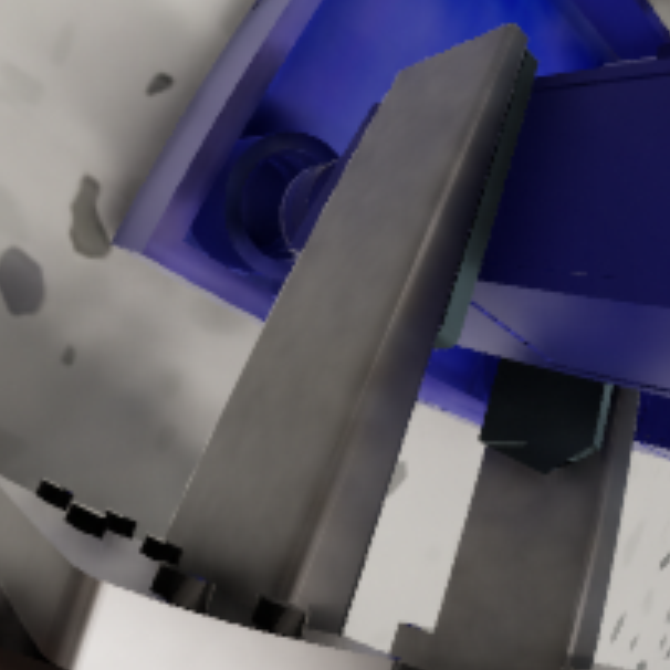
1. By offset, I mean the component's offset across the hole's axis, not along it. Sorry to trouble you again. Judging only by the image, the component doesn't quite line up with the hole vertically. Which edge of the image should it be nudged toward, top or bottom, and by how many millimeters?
Top, 1.7 mm
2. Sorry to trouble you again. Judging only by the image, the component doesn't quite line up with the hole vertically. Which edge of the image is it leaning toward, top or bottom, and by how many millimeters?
Bottom, 1.7 mm
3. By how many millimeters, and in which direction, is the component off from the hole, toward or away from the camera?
2.5 mm away from the camera
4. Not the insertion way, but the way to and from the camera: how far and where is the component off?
2.5 mm too far from the camera
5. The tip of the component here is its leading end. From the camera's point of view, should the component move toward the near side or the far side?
Toward the near side.
